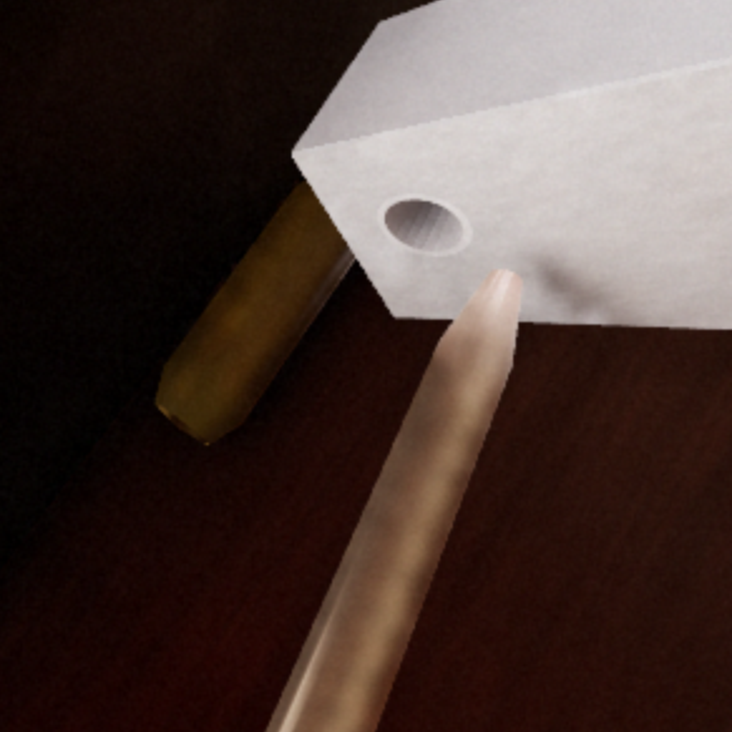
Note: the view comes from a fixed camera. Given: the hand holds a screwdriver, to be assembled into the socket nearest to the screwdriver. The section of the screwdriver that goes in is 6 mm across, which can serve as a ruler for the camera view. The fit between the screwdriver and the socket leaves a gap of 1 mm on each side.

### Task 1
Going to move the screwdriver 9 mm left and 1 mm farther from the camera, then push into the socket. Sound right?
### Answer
Yes. It's already straight, so go ahead.
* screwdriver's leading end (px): (504,279)
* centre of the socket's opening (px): (422,226)
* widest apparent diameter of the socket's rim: 81 px
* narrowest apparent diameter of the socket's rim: 49 px
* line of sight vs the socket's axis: 47.3 deg
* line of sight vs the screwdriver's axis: 50.0 deg
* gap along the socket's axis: 5 mm
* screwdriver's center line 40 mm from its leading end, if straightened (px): (353,660)
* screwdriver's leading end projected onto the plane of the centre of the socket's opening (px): (517,248)
